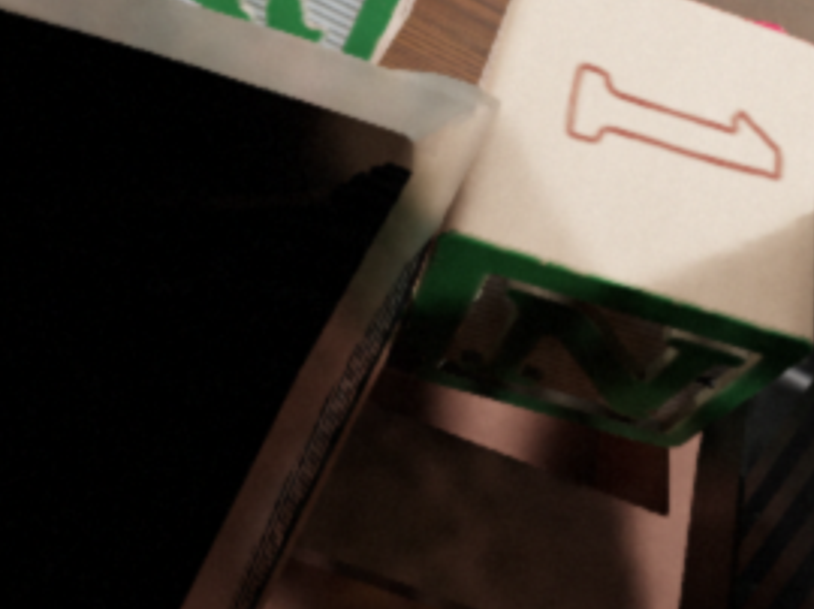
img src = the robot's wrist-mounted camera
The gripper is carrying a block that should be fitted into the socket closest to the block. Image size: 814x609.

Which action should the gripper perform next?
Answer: Swing the block's upper end 23° away from the camera, pivoting on its leading end. Twist it 3° clockwise, as seen from its upper end. Then slide it straight in.
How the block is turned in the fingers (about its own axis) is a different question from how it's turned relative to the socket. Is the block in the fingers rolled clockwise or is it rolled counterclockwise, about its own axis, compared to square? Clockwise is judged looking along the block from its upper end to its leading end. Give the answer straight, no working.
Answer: Counterclockwise
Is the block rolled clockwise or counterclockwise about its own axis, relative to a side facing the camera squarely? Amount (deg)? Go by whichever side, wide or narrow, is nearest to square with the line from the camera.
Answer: Counterclockwise, 20°
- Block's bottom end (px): (564, 271)
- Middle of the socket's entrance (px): (530, 316)
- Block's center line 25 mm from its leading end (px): (645, 152)
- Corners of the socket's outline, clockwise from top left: (421, 155), (670, 269), (669, 519), (327, 383)
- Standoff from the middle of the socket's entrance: 8.1 mm
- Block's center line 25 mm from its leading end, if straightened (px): (684, 95)
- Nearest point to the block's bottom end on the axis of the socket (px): (564, 267)
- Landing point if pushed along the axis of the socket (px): (530, 320)
